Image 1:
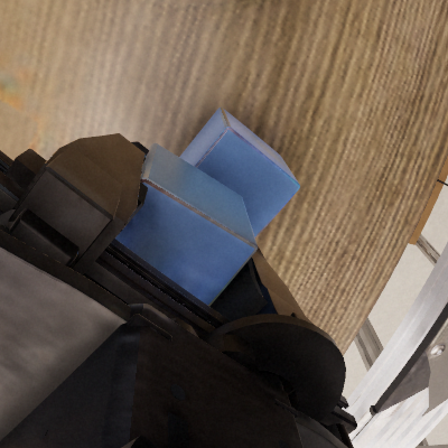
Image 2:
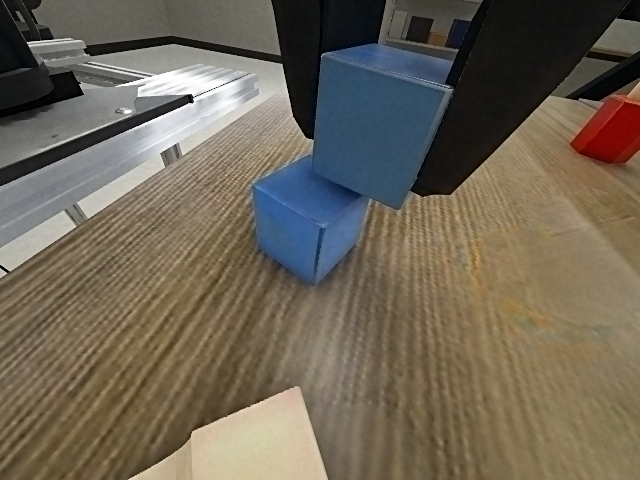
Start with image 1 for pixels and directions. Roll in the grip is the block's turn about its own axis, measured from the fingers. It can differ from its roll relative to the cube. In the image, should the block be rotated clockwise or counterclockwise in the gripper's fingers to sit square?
clockwise
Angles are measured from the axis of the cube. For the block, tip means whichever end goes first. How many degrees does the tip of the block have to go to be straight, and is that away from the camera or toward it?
2°, toward the camera
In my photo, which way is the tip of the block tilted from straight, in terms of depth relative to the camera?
Away from the camera
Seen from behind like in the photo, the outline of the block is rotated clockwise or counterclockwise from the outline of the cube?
counterclockwise
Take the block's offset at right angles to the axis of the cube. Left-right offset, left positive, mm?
18 mm
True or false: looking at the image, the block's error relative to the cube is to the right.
False
